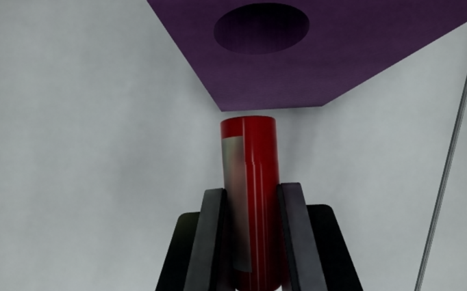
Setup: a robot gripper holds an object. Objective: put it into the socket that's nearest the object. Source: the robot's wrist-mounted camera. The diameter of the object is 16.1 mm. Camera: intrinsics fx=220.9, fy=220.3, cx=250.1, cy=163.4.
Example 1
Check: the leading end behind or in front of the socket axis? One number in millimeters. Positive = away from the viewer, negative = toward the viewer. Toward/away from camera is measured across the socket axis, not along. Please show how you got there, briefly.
Leading end at (247, 121), socket at (260, 34)
Gap along the axis ≈ 17.1 mm
Pushed straight in, it lands at (244, 60)
Its miss has a component of 24.9 px away from the viewer
Scale that way ≈ 1.81 px/mm
Offset = 24.9 / 1.81 = 13.8 mm
Final answer: 13.8
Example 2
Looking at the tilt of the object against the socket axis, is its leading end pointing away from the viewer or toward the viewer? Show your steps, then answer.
Leading end at (247, 121)
30 mm back along its center line: (254, 225)
If it were straight, that would be at (253, 223)
The difference has a component of 2.0 px toward the viewer
At about 1.16 px/mm, that's 2.0 / 1.16 = 1.7 mm
Its back end leans asin(1.7 / 30) = 3° that way, so its leading end points away from the viewer
Final answer: Away
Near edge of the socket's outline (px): (261, 2)
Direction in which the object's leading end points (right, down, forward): [-0.06, -1.00, -0.01]
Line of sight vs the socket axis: 63°
